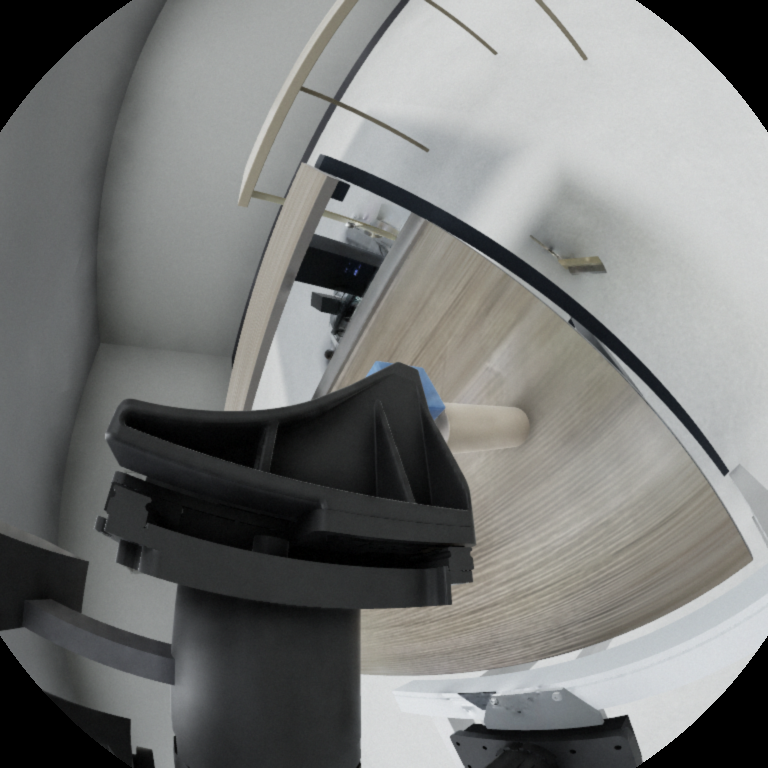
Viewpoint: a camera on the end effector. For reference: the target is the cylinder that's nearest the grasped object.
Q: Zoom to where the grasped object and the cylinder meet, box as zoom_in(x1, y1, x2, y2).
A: zoom_in(360, 320, 530, 490)
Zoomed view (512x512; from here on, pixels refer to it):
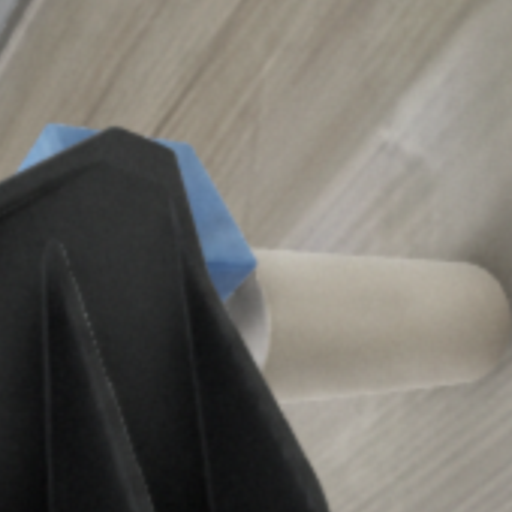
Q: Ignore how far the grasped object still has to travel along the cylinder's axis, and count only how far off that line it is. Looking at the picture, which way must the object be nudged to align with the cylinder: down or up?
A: Down
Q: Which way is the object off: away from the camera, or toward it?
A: toward
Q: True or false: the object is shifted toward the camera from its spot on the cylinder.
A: True
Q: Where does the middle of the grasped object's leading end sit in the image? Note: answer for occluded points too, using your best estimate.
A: [176, 257]
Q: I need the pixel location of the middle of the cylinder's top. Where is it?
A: [208, 328]
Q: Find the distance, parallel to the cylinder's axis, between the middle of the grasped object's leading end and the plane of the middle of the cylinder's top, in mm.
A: 11 mm
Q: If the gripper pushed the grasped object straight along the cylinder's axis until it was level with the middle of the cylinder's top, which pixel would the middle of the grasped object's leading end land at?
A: [223, 259]
